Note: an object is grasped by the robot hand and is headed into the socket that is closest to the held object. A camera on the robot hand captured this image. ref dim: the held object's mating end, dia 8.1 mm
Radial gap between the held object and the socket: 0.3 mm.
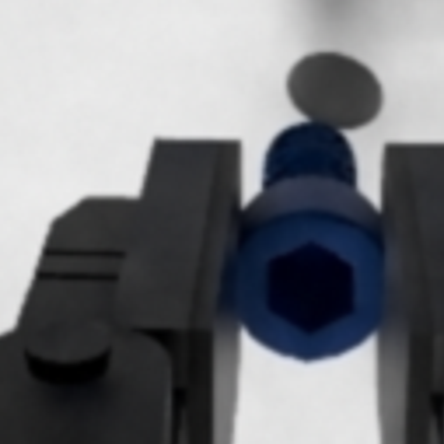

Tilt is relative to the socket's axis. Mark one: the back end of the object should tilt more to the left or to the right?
left
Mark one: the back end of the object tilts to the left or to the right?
right
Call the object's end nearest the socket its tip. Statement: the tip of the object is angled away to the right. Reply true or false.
false
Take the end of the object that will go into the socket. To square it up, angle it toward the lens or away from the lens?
Toward the lens
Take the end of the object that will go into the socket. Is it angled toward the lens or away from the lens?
Away from the lens
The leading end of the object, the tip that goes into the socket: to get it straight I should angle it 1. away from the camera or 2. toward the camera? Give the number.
2
